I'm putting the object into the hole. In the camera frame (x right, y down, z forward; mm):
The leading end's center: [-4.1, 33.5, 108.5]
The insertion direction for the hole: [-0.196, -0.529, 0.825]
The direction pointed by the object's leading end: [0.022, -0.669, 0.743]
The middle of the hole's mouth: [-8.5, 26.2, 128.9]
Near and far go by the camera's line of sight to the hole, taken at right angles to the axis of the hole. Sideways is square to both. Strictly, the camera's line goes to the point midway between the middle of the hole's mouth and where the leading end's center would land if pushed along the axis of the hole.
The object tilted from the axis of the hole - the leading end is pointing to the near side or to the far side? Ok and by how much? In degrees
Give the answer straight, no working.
Near side, 8.1°
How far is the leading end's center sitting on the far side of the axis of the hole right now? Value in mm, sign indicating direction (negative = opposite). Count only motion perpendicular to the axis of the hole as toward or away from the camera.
-5
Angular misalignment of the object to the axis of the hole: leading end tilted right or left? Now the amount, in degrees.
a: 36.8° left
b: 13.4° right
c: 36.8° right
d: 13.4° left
b
